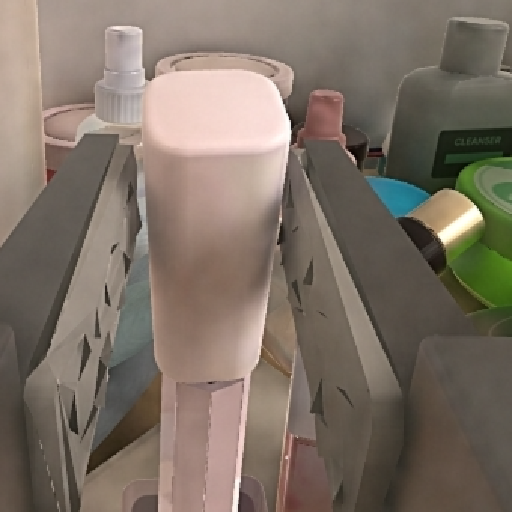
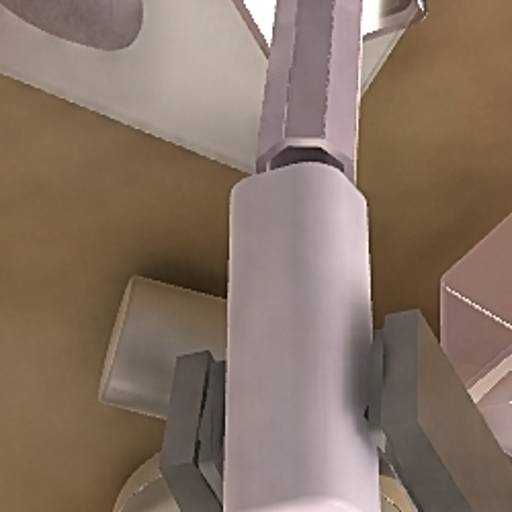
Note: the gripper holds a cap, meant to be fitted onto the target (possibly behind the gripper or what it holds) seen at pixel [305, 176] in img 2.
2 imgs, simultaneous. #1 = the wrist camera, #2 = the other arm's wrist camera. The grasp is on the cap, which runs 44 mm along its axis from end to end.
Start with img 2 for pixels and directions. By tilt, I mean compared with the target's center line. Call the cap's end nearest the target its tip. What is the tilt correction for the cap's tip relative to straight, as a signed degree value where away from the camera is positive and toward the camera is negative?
+15°

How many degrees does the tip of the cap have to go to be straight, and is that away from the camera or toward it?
15°, away from the camera

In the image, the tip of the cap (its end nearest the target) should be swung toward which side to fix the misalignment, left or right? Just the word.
right

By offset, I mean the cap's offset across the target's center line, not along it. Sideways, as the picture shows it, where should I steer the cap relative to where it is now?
Further right

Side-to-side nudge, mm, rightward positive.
0.6 mm

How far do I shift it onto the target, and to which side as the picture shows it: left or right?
0.6 mm to the right
